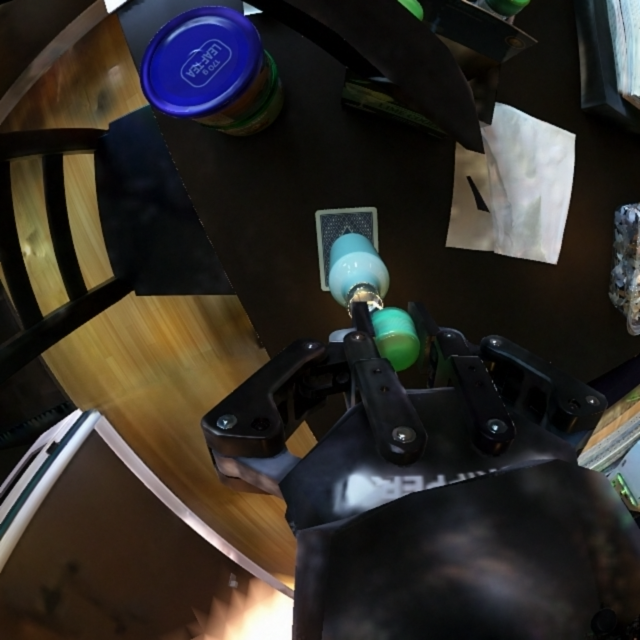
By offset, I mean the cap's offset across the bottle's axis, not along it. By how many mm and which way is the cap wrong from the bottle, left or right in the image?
9.2 mm right
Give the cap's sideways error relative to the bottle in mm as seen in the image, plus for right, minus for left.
+9.2 mm
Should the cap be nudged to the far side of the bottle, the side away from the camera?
Yes
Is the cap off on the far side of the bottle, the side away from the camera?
No
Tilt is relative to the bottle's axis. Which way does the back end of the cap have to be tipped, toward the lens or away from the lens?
Toward the lens
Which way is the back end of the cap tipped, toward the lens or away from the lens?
Away from the lens
